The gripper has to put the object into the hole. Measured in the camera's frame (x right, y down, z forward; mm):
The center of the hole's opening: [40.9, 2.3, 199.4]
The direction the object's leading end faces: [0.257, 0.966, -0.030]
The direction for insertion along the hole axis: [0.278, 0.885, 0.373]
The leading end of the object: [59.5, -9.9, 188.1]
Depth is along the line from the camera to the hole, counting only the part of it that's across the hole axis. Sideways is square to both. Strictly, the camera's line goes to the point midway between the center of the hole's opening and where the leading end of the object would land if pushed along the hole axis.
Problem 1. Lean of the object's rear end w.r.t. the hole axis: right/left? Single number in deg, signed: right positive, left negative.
-3.7

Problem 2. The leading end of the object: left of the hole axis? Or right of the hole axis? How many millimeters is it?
right, 22.9 mm

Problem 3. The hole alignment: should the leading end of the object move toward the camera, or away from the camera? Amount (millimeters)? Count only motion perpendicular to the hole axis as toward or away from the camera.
away, 2.2 mm

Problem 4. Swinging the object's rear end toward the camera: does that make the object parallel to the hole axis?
yes
